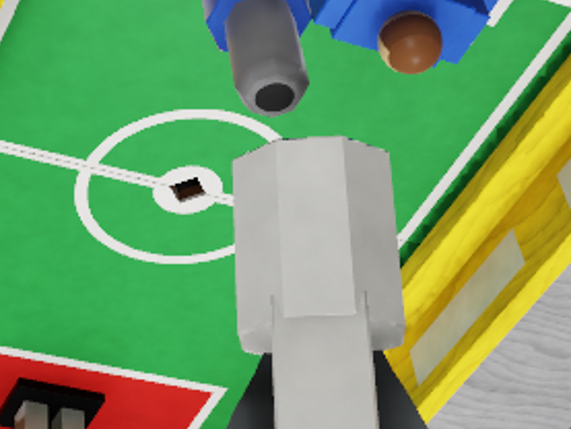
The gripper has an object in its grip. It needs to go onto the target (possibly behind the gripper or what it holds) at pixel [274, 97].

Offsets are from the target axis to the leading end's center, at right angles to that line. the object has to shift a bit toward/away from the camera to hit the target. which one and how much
away, 1.5 mm
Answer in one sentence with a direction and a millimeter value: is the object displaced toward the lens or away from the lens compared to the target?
It is displaced 1.5 mm toward the lens.
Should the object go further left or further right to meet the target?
left
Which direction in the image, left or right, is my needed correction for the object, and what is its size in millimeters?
Left, 2.4 mm
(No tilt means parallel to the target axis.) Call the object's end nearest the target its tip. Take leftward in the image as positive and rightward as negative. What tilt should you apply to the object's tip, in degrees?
8°
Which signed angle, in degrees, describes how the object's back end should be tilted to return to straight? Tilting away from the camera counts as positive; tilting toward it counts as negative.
-20°
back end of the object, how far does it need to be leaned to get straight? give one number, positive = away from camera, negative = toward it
-20°
